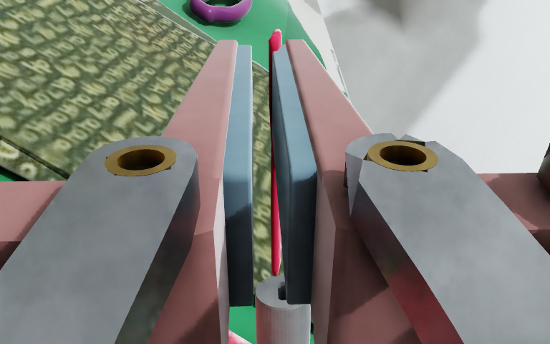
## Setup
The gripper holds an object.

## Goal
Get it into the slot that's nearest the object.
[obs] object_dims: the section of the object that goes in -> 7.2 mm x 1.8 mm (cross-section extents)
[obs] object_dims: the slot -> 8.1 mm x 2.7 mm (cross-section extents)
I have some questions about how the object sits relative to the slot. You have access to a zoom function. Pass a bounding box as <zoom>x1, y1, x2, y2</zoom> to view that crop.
<zoom>190, 150, 360, 320</zoom>
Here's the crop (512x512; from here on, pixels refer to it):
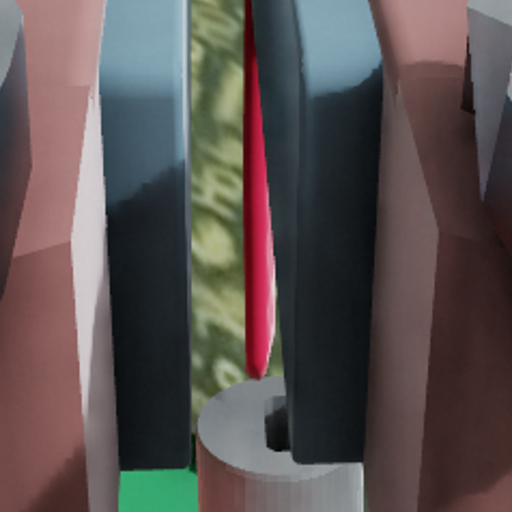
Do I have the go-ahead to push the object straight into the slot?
Not yet. Tilt the object's rear end 4 deg away from the camera, pivoting on its leading end. Turn it 12 deg counterclockwise, as seen from its rear end. Shift the object 2 mm right and 5 mm toward the camera. Then slide it straight in.
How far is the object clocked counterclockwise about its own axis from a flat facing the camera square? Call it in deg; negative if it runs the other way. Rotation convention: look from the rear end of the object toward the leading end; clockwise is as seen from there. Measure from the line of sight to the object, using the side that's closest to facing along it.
-10
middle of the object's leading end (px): [260, 360]
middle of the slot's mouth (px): [280, 422]
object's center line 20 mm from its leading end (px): [260, 165]
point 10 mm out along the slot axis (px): [279, 323]
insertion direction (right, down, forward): [0.01, 0.93, 0.36]
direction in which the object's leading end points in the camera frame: [0.00, 0.90, 0.44]
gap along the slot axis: 3 mm
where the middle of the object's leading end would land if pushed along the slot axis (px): [260, 392]
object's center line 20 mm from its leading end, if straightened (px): [257, 157]
